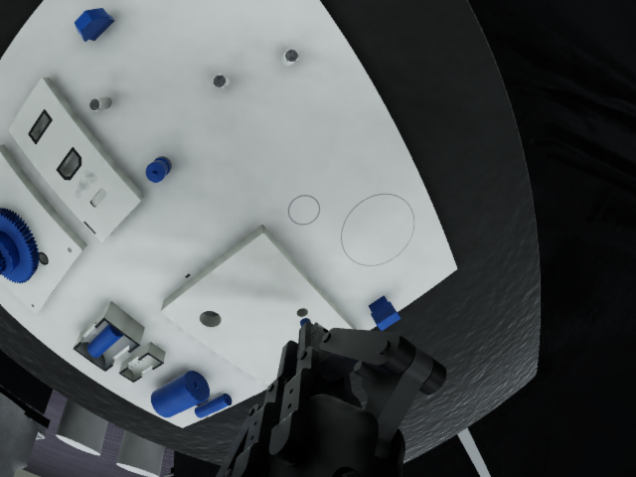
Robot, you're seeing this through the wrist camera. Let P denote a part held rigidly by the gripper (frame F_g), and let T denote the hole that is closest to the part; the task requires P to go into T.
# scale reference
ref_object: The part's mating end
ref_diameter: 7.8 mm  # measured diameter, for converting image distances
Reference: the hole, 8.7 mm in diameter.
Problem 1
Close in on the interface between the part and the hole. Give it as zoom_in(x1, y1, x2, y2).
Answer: zoom_in(240, 240, 340, 340)
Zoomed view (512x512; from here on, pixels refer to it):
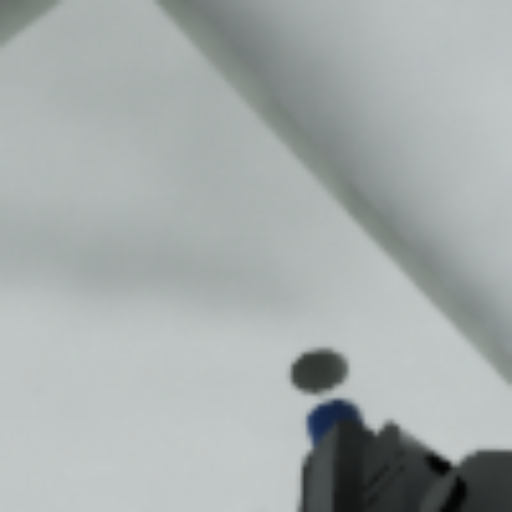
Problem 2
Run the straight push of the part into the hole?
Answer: Not yet. Shift the part 10 mm farther from the camera. Then push it straight in.
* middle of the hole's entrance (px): (319, 372)
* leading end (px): (333, 417)
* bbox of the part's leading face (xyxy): [305, 397, 360, 437]
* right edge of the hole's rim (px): (347, 364)
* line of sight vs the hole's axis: 44°
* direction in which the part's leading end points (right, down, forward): [-0.23, -0.47, 0.85]
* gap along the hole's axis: 20 mm
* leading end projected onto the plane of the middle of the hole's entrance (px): (307, 325)
